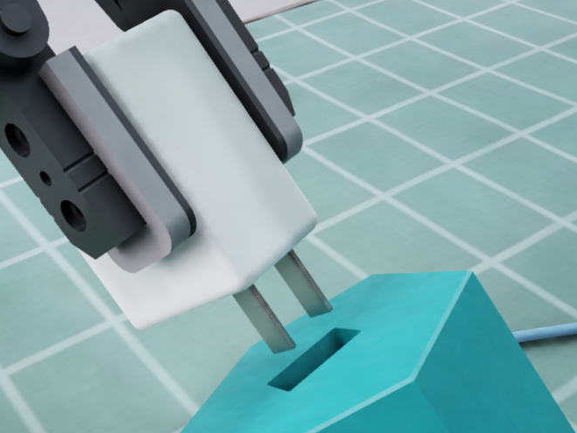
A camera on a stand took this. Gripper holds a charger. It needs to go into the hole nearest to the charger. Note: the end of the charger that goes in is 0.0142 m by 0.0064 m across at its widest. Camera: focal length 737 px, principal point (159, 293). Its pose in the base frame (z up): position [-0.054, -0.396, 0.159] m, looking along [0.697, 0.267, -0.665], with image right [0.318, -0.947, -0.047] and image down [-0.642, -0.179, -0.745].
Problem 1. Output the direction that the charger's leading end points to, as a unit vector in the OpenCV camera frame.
[0.58, 0.81, 0.11]
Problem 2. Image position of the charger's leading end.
(304, 331)
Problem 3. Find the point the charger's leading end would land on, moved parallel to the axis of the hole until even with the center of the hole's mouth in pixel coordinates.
(318, 352)
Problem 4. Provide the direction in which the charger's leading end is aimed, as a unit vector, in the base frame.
[-0.26, -0.66, -0.70]
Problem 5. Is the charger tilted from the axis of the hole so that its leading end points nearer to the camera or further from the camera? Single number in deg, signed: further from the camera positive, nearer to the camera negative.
-3
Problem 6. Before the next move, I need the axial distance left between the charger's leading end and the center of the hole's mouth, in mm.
5.1 mm
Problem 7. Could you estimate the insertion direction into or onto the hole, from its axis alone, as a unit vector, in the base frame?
[-0.22, -0.65, -0.73]
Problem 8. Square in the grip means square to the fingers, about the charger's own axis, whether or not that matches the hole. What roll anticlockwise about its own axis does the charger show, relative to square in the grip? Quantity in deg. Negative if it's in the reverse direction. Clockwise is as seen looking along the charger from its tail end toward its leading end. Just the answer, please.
1
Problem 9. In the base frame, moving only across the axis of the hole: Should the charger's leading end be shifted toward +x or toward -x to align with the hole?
-x
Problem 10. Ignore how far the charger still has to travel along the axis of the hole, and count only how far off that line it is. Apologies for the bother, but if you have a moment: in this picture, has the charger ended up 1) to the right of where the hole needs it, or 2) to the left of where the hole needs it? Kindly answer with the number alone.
1
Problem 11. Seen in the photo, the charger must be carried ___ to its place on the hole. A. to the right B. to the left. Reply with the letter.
B
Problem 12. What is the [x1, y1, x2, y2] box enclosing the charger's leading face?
[273, 308, 334, 355]
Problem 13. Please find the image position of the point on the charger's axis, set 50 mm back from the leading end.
(157, 120)
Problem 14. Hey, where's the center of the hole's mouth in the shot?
(312, 358)
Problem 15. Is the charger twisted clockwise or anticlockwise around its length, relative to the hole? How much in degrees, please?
Anticlockwise, 19°
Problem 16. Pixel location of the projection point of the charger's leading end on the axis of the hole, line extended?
(298, 337)
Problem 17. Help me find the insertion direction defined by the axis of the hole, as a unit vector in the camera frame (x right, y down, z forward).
[0.58, 0.80, 0.15]
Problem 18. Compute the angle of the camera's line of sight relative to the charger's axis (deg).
75°
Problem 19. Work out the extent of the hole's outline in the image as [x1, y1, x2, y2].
[265, 327, 362, 391]
